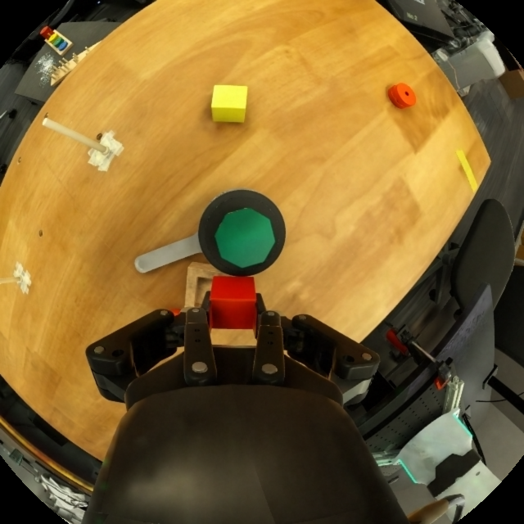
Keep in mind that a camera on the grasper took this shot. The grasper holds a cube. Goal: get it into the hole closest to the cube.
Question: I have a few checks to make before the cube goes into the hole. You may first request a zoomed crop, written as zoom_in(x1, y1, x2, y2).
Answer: zoom_in(160, 190, 290, 320)
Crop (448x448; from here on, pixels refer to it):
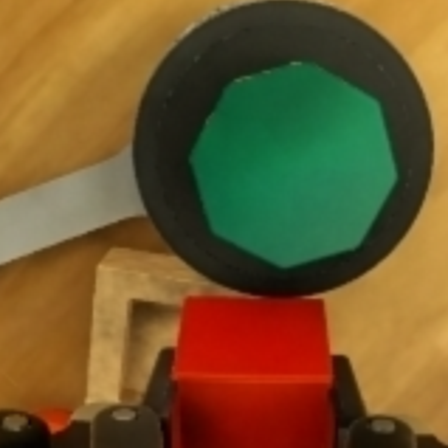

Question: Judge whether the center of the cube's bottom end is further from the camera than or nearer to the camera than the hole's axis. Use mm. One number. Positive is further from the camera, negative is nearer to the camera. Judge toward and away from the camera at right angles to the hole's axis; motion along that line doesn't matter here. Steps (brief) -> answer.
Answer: Leading end at (254, 345), hole at (185, 360)
Gap along the axis ≈ 40.7 mm
Pushed straight in, it lands at (254, 297)
Its miss has a component of 73.3 px nearer to the camera
Scale that way ≈ 3.17 px/mm
Offset = 73.3 / 3.17 = 23.1 mm
So: -23.1

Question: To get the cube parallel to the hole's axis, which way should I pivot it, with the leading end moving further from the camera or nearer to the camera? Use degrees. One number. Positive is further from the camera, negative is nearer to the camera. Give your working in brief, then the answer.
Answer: Leading end at (254, 345)
30 mm back along its center line: (252, 423)
If it were straight, that would be at (253, 396)
The difference has a component of 28.1 px further from the camera
At about 4.32 px/mm, that's 28.1 / 4.32 = 6.5 mm
Its back end leans asin(6.5 / 30) = 13° that way, so its leading end points nearer to the camera
So: +13

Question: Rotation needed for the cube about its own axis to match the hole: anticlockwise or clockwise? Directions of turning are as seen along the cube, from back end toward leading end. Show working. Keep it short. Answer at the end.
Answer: Across its leading end, its midline runs from (185, 344) to (322, 346)
Matched to the hole, that would run from (186, 336) to (321, 354)
So it's rolled about 8° anticlockwise
So: clockwise

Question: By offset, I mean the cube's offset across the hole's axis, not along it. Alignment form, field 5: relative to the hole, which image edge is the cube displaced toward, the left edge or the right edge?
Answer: Right edge

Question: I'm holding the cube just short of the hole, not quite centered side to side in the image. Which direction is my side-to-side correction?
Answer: Leftward.
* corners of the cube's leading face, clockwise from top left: (183, 293), (325, 296), (319, 393), (188, 391)
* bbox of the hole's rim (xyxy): [117, 297, 257, 420]
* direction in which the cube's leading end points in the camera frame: [-0.10, -0.44, 0.89]
